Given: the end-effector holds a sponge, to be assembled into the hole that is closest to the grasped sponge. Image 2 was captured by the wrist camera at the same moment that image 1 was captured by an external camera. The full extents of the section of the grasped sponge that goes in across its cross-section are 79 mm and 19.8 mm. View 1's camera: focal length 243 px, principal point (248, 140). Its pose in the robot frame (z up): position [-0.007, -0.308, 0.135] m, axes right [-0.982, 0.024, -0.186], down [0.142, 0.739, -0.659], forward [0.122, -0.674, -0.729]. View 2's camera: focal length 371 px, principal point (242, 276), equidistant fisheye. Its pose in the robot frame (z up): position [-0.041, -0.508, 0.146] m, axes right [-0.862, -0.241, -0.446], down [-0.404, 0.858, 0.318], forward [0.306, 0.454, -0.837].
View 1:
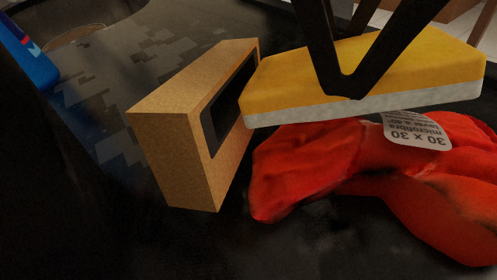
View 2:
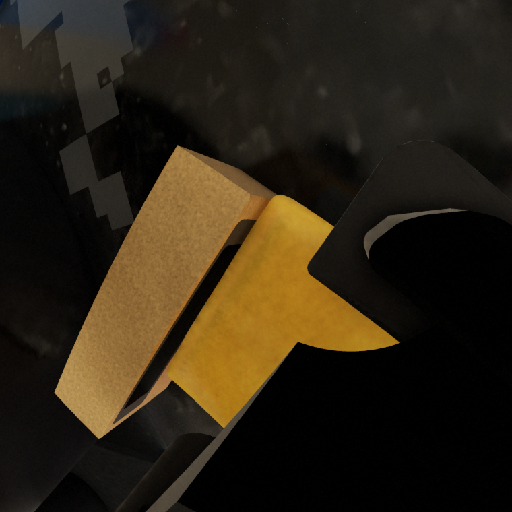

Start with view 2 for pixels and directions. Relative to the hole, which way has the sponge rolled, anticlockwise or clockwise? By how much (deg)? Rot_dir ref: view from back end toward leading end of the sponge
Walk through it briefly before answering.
Across its leading end, its midline runs from (177, 365) to (282, 196)
Matched to the hole, that would run from (178, 364) to (282, 196)
So it's rolled about 1° clockwise
Final answer: clockwise, 1°
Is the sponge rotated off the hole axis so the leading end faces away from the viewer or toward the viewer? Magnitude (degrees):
away, 10°
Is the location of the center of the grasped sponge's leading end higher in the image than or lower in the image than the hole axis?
higher
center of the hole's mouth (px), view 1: (239, 91)
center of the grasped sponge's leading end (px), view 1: (254, 88)
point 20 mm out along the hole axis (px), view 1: (273, 90)
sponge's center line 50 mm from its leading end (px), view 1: (333, 72)
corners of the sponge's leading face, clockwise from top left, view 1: (261, 57), (267, 81), (245, 131), (234, 100)
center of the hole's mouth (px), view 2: (179, 333)
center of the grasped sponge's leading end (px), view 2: (225, 288)
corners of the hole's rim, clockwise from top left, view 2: (225, 245), (247, 242), (148, 391), (121, 411)
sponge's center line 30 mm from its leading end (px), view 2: (289, 341)
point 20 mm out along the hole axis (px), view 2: (221, 368)
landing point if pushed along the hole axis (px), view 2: (218, 283)
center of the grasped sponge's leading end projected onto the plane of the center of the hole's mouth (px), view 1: (250, 88)
